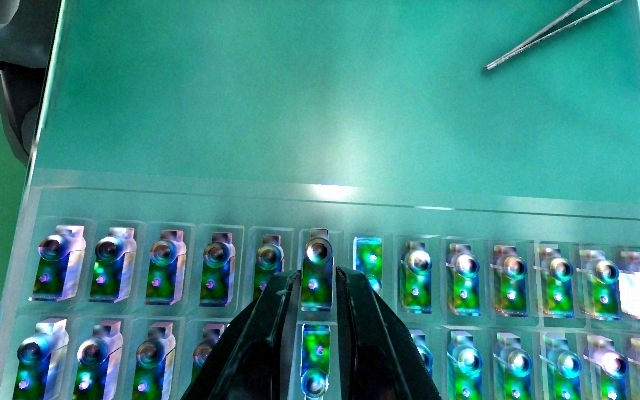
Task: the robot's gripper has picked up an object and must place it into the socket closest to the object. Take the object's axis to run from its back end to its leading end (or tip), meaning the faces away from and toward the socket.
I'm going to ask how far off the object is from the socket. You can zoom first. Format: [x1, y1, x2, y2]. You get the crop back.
[220, 200, 390, 370]
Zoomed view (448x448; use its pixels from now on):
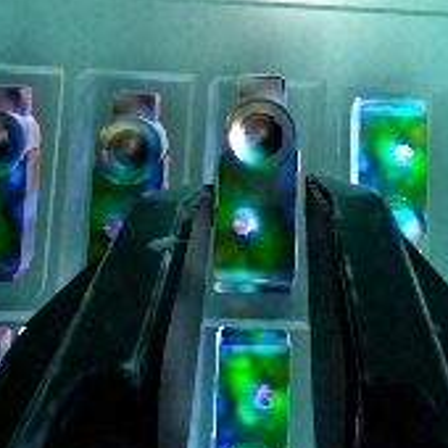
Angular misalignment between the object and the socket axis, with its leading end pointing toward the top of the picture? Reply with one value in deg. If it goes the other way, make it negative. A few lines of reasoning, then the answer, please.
Leading end at x=258, y=174
10 mm back along its center line: x=258, y=179
If it were straight, that would be at x=261, y=186
The difference has a component of 7.5 px toward the top of the picture
At about 6.73 px/mm, that's 7.5 / 6.73 = 1.1 mm
Its back end leans asin(1.1 / 10) = 6° that way, so its leading end points toward the bottom of the picture
Final answer: -6
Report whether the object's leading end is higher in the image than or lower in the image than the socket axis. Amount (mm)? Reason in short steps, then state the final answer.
Leading end at x=258, y=174, socket at x=262, y=193
Gap along the axis ≈ 5.0 mm
Pushed straight in, it lands at x=257, y=169
Its miss has a component of 23.2 px toward the top of the picture
Scale that way ≈ 5.78 px/mm
Offset = 23.2 / 5.78 = 4.0 mm
Final answer: 4.0 mm higher
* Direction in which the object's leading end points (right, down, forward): [0.00, 0.23, 0.97]
